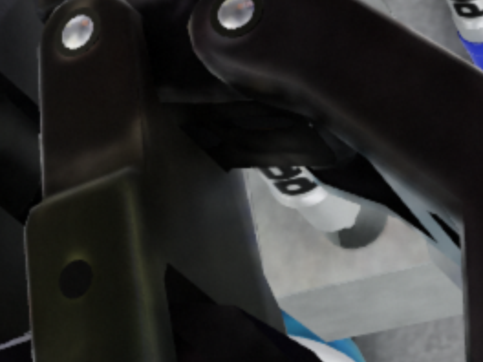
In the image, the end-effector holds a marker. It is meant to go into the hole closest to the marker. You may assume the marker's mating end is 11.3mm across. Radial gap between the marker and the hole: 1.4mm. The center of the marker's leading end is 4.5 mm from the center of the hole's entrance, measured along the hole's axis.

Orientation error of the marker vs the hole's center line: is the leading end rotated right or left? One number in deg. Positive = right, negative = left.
1.6

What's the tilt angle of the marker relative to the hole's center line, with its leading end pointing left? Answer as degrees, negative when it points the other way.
-1.6

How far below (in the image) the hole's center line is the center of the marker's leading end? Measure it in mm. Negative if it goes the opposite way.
4

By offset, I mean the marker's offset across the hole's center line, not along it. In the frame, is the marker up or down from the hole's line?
It's down from the line in the frame.

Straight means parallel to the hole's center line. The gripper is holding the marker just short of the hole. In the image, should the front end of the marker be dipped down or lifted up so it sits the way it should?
up

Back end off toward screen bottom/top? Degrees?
Toward screen top, 7.3°
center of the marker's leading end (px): (349, 222)
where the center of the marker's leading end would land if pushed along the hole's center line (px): (357, 230)
